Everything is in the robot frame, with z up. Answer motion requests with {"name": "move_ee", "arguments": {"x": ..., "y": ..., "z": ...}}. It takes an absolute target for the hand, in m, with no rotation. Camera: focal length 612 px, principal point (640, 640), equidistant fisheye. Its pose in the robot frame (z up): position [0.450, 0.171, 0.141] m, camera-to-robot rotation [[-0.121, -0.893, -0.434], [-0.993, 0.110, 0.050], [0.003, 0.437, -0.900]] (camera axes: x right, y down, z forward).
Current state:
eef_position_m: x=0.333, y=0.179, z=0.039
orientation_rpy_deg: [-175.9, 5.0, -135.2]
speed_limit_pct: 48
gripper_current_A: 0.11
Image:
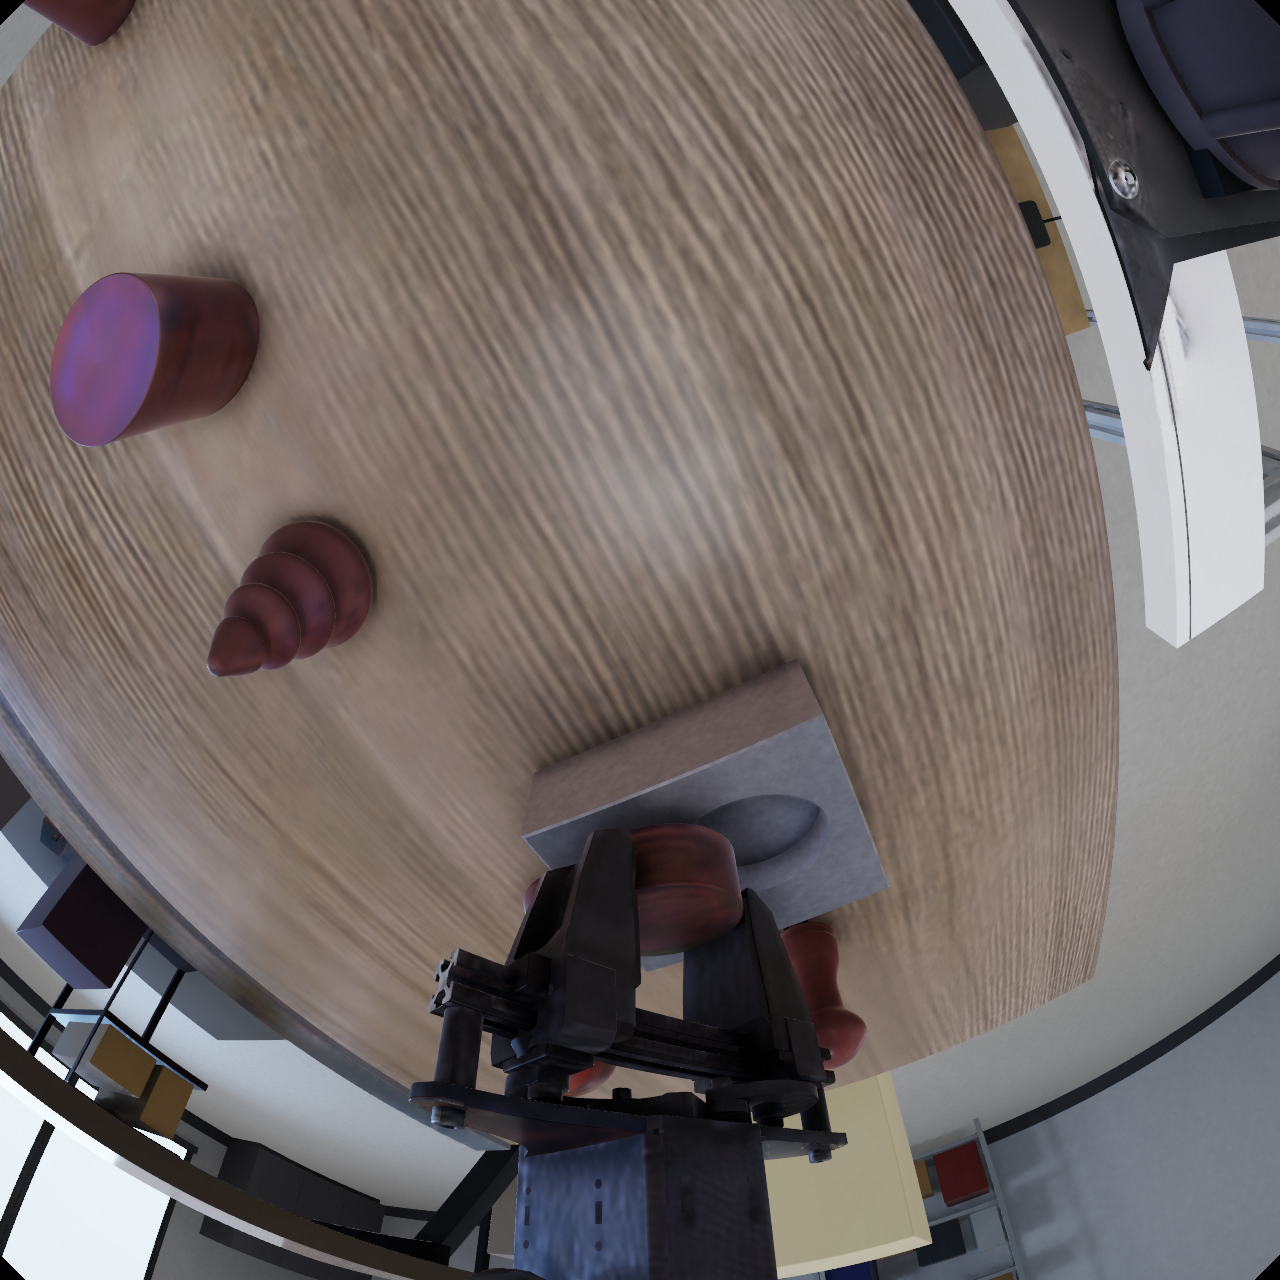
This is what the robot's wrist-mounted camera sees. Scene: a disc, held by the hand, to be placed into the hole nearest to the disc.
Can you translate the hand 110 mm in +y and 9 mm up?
{"name": "move_ee", "arguments": {"x": 0.333, "y": 0.289, "z": 0.048}}

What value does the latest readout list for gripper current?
0.11 A

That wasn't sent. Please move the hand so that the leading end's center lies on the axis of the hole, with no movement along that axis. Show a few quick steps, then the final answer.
Now at x=0.333, y=0.179, z=0.039
Move by x=-0.002, y=-0.025, z=0.000
x: 0.333 - 0.002 = 0.331
y: 0.179 - 0.025 = 0.154
z: 0.039 + 0.000 = 0.039
Answer: {"name": "move_ee", "arguments": {"x": 0.331, "y": 0.154, "z": 0.039}}
